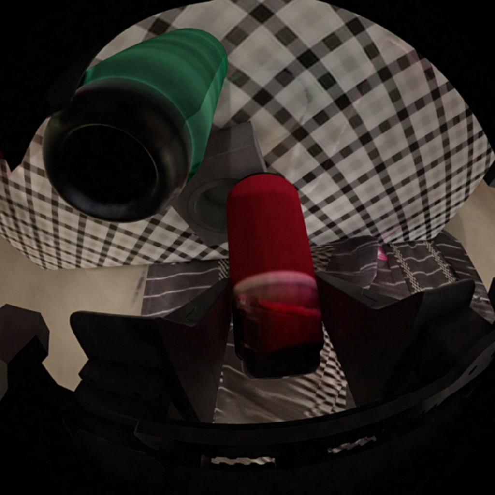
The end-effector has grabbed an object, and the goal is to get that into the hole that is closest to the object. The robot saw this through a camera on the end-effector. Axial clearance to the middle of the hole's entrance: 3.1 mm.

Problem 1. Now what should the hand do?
Swing the object's rear end 6° farther from the camera, pivoting on its leading end. Move the object 26.0 mm left and 14.0 mm farther from the camera. Then slide it straight in.
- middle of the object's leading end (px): (262, 197)
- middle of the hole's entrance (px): (227, 209)
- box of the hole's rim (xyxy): [194, 184, 261, 229]
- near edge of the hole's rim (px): (223, 184)
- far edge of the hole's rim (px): (230, 229)
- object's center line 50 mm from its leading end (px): (269, 255)
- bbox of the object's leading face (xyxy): [230, 171, 292, 219]
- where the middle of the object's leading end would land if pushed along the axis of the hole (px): (261, 194)
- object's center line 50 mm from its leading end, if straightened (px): (270, 259)
